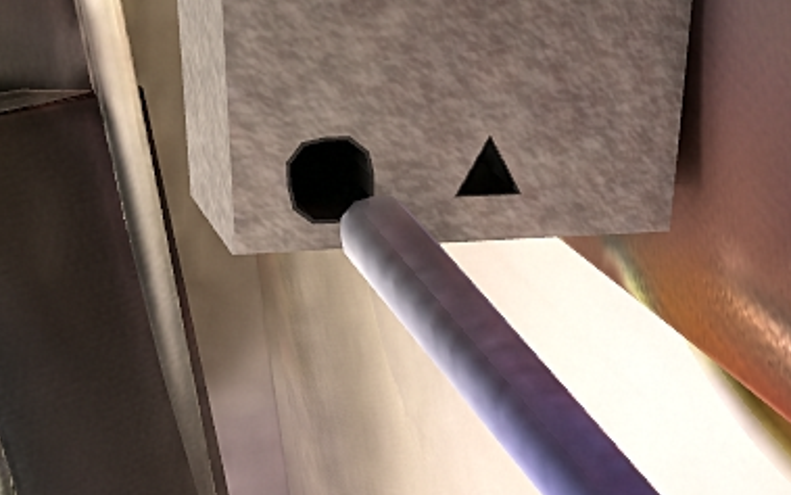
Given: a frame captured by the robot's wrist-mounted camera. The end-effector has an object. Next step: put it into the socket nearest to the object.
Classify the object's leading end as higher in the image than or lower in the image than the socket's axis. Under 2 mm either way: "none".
none

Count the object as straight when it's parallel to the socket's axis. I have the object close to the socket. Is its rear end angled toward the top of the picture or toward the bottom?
Bottom

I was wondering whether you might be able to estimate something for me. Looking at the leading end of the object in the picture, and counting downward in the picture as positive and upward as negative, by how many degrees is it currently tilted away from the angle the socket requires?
-9.4°

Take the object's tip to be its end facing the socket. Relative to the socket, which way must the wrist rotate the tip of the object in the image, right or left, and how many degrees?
Right, 4.0 degrees

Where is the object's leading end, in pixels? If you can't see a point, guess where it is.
[369, 222]

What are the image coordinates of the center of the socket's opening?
[331, 180]

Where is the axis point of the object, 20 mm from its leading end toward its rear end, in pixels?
[454, 323]

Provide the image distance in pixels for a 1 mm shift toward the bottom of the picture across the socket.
9.5

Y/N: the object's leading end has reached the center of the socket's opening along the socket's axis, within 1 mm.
no

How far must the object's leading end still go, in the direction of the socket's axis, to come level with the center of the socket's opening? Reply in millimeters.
9.6 mm

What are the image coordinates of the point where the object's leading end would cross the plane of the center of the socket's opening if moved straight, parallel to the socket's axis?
[341, 192]
